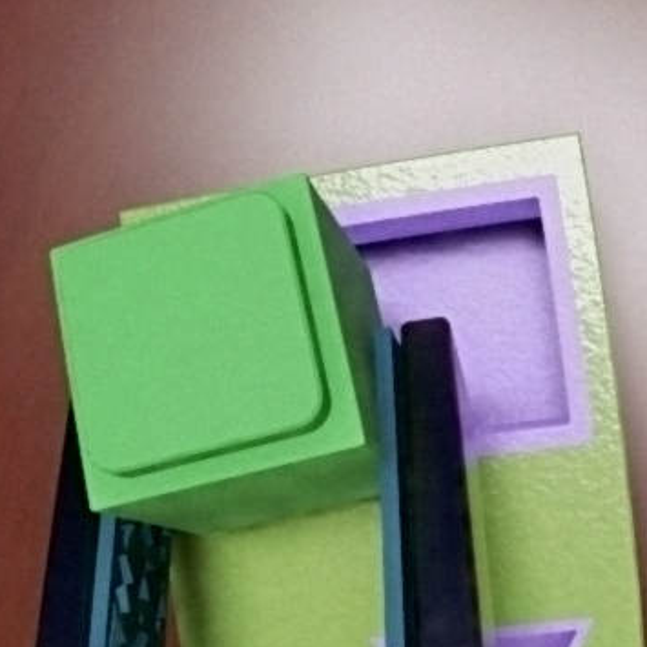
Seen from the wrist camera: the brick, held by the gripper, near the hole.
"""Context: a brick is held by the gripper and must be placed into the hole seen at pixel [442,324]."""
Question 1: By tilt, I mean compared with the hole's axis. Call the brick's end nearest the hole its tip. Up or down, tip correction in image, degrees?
Up 12°
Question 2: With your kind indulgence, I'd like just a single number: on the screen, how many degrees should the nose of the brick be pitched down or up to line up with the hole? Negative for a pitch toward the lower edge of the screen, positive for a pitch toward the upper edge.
+12°
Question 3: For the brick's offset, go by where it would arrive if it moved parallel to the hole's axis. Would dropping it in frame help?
No
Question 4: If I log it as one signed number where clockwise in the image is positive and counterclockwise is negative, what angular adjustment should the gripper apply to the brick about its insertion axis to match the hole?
7°
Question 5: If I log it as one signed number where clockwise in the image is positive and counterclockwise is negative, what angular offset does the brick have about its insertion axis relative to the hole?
-7°
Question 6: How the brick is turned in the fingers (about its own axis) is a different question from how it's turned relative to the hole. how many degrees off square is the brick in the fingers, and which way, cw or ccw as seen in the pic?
6° ccw
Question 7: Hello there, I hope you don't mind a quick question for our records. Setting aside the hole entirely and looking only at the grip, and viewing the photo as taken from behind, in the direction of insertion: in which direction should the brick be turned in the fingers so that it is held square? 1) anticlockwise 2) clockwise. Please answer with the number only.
2
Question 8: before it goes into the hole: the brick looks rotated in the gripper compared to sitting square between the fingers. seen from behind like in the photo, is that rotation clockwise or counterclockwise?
counterclockwise
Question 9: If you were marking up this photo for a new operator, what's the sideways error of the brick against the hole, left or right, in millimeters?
Left, 21.4 mm
